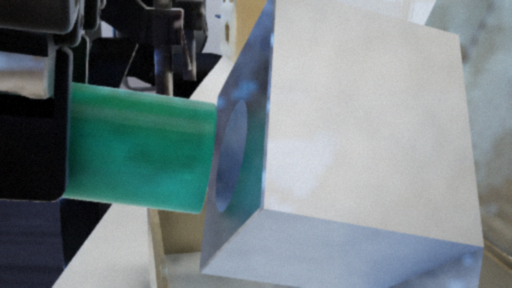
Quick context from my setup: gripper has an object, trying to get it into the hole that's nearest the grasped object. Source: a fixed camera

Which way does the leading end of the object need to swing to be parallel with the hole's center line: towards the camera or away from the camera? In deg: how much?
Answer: 5.2 deg away
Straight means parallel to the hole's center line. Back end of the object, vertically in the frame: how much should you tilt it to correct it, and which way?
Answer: 3.0°, up
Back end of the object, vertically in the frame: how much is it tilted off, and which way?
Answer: 3.0°, down
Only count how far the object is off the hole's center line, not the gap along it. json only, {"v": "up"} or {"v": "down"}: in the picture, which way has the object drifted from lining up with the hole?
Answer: {"v": "down"}
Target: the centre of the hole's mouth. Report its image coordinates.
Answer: (230, 155)
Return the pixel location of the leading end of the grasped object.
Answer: (207, 158)
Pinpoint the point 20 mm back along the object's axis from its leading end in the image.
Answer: (137, 148)
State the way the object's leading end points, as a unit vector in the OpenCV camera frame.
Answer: [0.98, 0.14, 0.16]
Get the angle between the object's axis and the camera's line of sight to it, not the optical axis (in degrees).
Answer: 85.2
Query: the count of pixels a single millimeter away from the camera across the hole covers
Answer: 0.7
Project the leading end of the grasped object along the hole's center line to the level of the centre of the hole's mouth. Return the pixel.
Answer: (229, 162)
